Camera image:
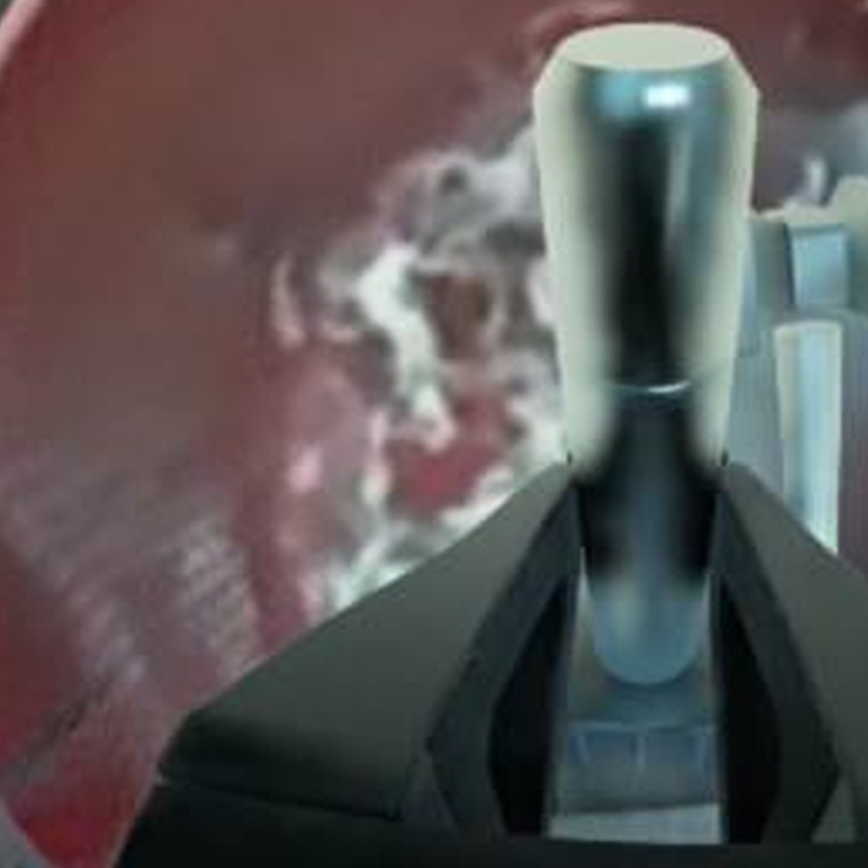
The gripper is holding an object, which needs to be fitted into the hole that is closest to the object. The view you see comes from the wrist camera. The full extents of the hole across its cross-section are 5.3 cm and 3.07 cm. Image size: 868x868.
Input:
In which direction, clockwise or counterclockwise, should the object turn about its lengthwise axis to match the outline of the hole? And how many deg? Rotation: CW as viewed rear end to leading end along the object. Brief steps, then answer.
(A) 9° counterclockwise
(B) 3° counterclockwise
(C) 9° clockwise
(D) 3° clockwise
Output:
Across its leading end, its midline runs from (539, 710) to (751, 723)
Matched to the hole, that would run from (538, 725) to (750, 709)
So it's rolled about 9° clockwise
=> A
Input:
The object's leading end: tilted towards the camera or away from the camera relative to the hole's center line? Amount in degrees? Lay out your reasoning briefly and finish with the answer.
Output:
Leading end at (645, 718)
50 mm back along its center line: (645, 603)
If it were straight, that would be at (652, 618)
The difference has a component of 15.2 px away from the camera
At about 5.55 px/mm, that's 15.2 / 5.55 = 2.7 mm
Its rear end leans asin(2.7 / 50) = 3° that way, so its leading end points towards the camera
=> towards, 3°
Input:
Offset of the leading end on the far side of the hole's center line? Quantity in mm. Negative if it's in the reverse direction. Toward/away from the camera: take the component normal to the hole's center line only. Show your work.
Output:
Leading end at (645, 718), hole at (657, 749)
Gap along the axis ≈ 22.0 mm
Pushed straight in, it lands at (643, 746)
Its miss has a component of 0.9 px away from the camera
Scale that way ≈ 3.85 px/mm
Offset = 0.9 / 3.85 = 0.2 mm
=> +0.2
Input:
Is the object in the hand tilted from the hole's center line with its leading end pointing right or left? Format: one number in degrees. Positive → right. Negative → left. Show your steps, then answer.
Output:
Leading end at (645, 718)
50 mm back along its center line: (645, 603)
If it were straight, that would be at (652, 618)
The difference has a component of 7.8 px left
At about 6.24 px/mm, that's 7.8 / 6.24 = 1.2 mm
Its rear end leans asin(1.2 / 50) = 1° that way, so its leading end points right
=> +1
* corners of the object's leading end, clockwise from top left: (546, 661), (751, 673), (751, 776), (531, 762)
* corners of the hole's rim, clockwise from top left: (547, 698), (754, 682), (772, 798), (551, 816)
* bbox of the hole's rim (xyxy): [547, 682, 772, 816]
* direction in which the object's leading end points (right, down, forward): [0.02, 0.63, 0.78]
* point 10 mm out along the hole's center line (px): (659, 737)
